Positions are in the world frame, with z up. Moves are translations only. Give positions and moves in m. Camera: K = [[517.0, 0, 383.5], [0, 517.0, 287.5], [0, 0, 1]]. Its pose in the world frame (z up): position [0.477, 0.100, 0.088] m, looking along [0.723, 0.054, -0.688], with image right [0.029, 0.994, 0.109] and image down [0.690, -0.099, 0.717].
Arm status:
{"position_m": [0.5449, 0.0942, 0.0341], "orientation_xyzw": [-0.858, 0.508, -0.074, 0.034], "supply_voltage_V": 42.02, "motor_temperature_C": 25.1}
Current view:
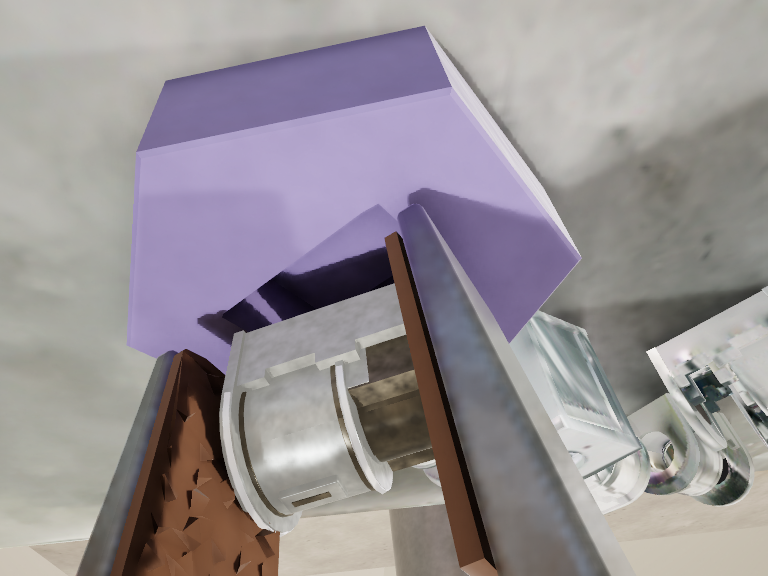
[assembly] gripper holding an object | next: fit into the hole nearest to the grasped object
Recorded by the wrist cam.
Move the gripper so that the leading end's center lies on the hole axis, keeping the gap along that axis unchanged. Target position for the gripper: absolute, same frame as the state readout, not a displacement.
[0.5364, 0.0940, 0.0341]
